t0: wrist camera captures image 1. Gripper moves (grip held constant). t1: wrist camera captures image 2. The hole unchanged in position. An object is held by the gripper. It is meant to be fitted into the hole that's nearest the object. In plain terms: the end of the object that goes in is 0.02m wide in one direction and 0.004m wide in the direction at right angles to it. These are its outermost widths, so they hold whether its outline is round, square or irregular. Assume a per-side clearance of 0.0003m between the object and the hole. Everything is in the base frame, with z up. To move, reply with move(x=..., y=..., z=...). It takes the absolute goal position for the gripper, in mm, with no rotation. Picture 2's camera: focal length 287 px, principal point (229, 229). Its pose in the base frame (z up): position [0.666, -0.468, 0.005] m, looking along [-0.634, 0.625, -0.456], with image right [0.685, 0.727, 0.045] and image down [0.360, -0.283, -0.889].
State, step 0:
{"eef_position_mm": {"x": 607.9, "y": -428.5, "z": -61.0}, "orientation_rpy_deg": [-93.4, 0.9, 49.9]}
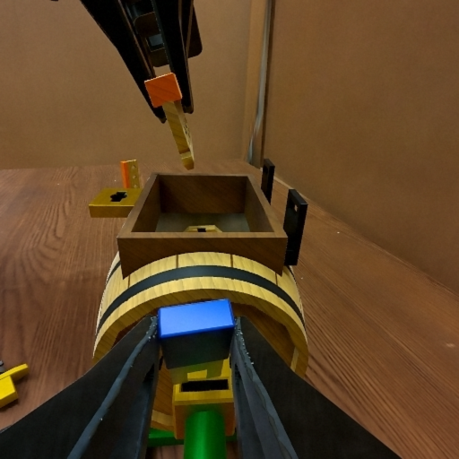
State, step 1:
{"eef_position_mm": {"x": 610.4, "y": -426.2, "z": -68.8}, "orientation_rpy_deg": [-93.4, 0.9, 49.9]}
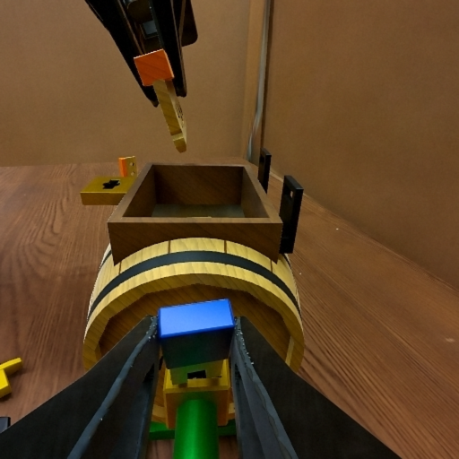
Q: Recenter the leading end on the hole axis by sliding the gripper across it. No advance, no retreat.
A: move(x=607.0, y=-423.3, z=-68.8)
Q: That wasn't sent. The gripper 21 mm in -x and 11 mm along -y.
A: move(x=589.4, y=-437.2, z=-68.8)
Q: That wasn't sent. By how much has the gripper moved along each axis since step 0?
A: {"x": 2.5, "y": 2.3, "z": -7.8}
